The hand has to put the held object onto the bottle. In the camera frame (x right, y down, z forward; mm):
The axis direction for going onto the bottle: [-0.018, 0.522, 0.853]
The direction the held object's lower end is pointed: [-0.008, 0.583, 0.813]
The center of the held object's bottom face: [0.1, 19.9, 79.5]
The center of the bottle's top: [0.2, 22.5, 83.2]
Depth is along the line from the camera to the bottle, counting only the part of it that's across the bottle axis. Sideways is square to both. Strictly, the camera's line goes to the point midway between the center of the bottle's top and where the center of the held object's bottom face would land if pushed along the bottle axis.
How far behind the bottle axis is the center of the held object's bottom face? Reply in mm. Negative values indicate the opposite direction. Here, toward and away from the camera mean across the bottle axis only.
0

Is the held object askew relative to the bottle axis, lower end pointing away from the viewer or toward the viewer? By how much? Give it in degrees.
4.1 deg toward

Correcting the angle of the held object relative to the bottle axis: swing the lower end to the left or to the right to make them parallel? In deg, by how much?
0.9 deg left

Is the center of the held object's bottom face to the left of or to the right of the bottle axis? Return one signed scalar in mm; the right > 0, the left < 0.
0
